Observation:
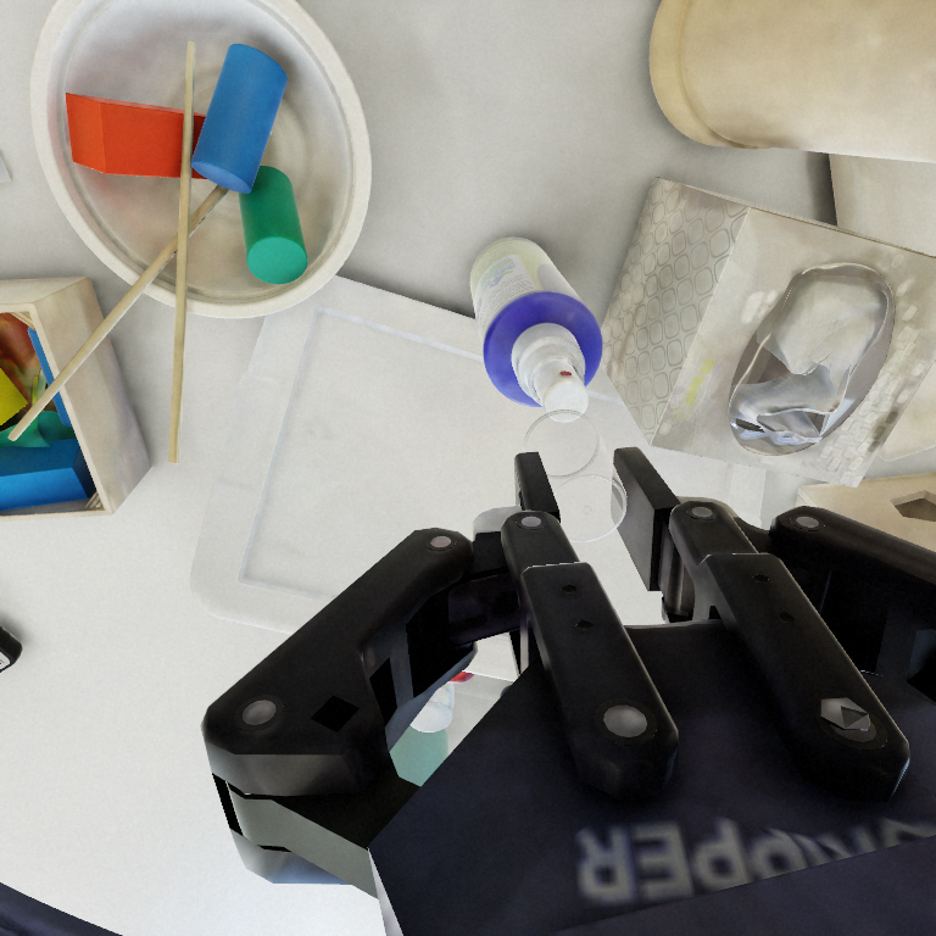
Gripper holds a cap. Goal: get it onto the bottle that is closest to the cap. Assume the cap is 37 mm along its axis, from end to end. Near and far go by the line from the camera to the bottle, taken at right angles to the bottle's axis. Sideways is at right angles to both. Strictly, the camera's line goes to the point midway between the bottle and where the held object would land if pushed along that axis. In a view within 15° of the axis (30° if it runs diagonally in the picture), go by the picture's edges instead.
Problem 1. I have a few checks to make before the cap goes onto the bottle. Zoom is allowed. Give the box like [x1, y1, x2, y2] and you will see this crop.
[430, 360, 630, 560]
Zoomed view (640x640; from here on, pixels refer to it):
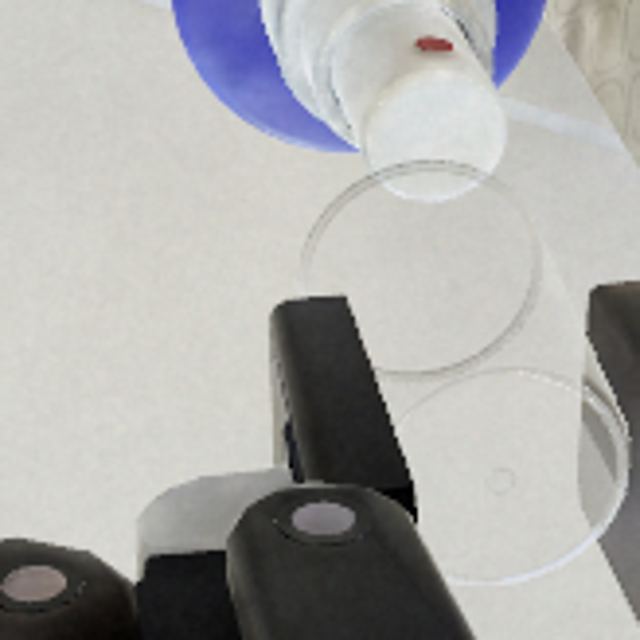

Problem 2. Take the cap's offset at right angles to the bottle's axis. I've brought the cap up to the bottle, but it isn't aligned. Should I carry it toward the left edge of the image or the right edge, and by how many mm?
The right edge, 7 mm

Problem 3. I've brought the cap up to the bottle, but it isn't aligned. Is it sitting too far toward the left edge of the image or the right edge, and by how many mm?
The left edge, 7 mm

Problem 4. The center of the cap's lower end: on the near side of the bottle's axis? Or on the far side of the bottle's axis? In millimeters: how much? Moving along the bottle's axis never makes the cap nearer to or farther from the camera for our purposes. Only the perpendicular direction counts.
4 mm to the near side

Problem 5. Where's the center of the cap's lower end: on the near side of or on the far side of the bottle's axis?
near side
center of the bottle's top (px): (435, 137)
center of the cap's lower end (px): (420, 272)
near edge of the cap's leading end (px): (377, 170)
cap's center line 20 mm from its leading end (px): (460, 376)
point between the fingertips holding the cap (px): (464, 384)
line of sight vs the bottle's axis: 26°
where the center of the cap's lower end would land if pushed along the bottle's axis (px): (368, 134)
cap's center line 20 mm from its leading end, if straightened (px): (460, 378)
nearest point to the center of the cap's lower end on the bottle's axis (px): (498, 276)
